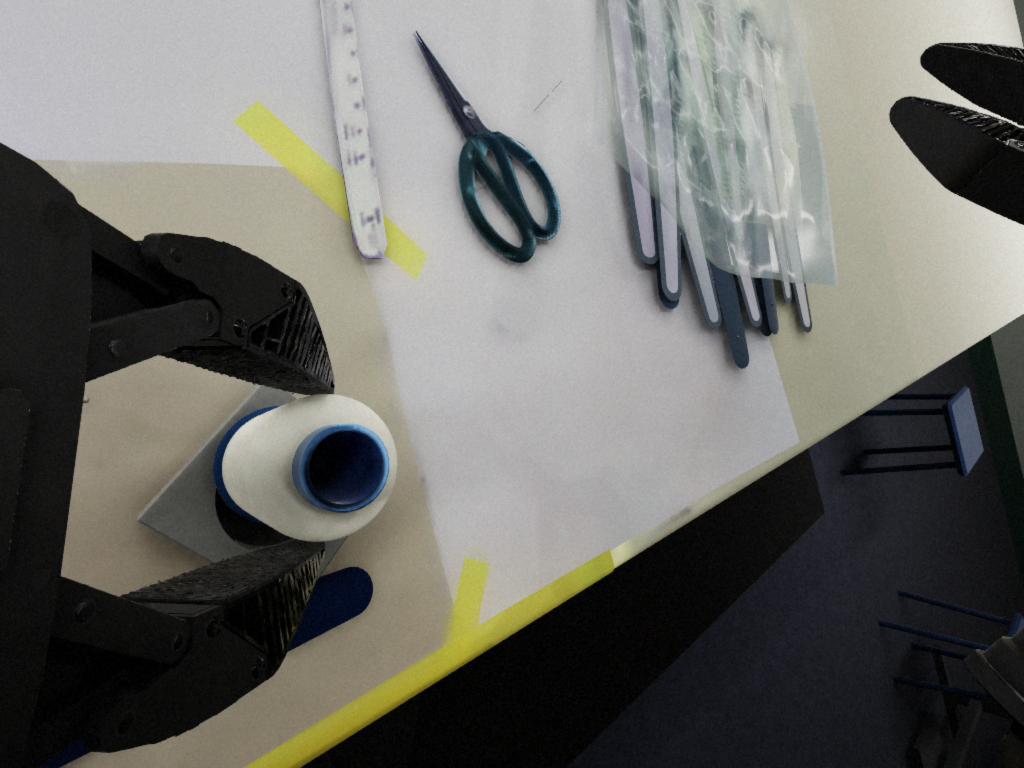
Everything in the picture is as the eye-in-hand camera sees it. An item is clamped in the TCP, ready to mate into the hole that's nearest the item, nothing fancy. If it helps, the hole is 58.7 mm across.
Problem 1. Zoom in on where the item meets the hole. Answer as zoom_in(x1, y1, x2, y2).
zoom_in(140, 340, 450, 650)
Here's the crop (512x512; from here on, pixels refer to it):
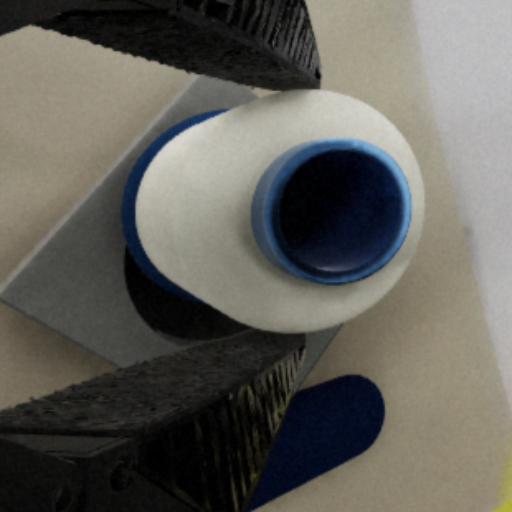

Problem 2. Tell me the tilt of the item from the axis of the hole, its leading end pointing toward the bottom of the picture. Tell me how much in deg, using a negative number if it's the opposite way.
0

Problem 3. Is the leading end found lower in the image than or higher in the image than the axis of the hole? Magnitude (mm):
14.5 mm higher

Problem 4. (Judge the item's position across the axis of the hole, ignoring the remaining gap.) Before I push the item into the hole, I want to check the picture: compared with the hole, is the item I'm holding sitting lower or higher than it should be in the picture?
higher

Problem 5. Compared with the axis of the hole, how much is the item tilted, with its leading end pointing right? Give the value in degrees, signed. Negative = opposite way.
1
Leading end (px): [231, 204]
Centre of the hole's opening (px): [235, 253]
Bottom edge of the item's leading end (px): [224, 303]
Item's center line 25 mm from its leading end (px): [248, 205]
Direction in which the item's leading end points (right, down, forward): [-0.56, 0.12, 0.82]
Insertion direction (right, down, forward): [-0.58, 0.12, 0.81]

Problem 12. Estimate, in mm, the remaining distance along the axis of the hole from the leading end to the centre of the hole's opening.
Hard to tell from nearly end-on: probably 0 to 12 mm. A look from the side would settle it.
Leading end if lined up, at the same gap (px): [237, 253]
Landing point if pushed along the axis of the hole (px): [229, 204]
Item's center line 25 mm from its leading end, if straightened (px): [250, 205]
